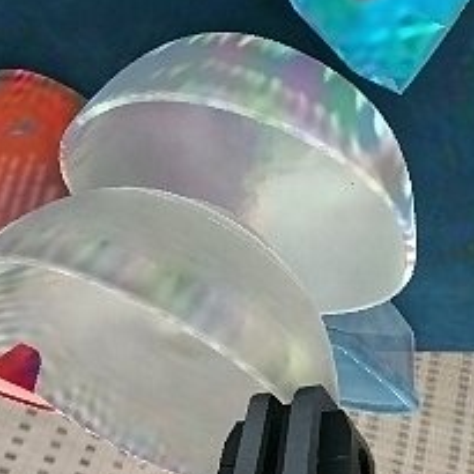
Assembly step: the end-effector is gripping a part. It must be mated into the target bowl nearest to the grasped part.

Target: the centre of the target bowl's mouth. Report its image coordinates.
[229, 231]

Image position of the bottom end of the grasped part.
[213, 259]

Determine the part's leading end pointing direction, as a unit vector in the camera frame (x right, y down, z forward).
[0.40, -0.71, 0.58]

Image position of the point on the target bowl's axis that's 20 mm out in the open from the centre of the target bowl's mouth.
[209, 283]

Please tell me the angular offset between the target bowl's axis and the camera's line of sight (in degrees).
63

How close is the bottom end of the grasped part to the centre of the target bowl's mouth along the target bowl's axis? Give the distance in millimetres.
7.3 mm

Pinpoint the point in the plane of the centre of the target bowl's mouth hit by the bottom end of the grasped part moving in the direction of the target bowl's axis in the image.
[219, 242]

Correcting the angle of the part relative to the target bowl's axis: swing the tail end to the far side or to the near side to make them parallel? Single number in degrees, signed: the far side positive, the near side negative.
11

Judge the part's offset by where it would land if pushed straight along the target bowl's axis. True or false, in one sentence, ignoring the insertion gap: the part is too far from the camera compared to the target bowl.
True, it is too far from the camera.

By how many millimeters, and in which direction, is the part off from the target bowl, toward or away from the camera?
10.7 mm away from the camera

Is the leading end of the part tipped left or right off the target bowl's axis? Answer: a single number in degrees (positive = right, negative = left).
9
